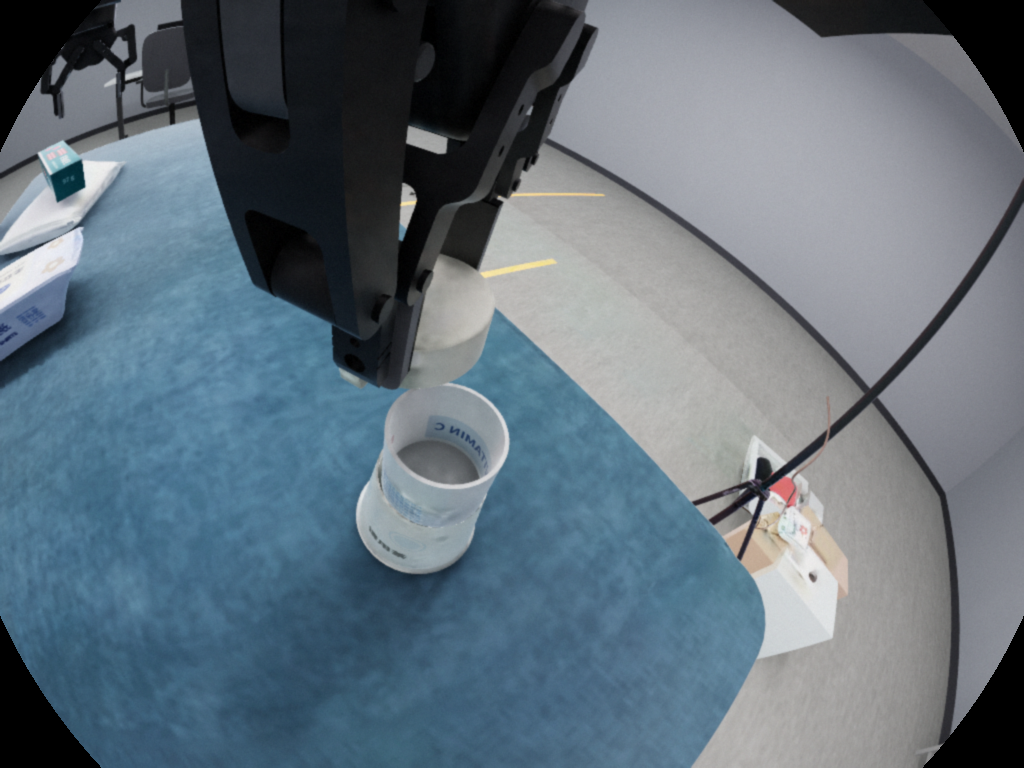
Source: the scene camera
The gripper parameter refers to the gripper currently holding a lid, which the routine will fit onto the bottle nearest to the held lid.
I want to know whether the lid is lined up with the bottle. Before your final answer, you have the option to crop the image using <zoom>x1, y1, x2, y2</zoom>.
<zoom>270, 250, 550, 530</zoom>
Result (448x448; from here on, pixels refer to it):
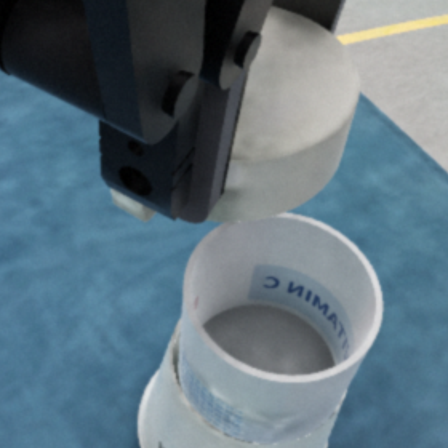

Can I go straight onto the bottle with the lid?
No. Swing the lid's top 5° to the right, pivoting on its leading end. Shift the lid 20.5 mm to the right and 22.6 mm toward the viewer. Then guide it straight on.
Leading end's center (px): x=229, y=132
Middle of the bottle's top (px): x=285, y=289
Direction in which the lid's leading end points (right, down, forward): [-0.21, 0.63, 0.75]
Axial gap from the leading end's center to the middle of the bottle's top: 24.6 mm
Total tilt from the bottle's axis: 5°
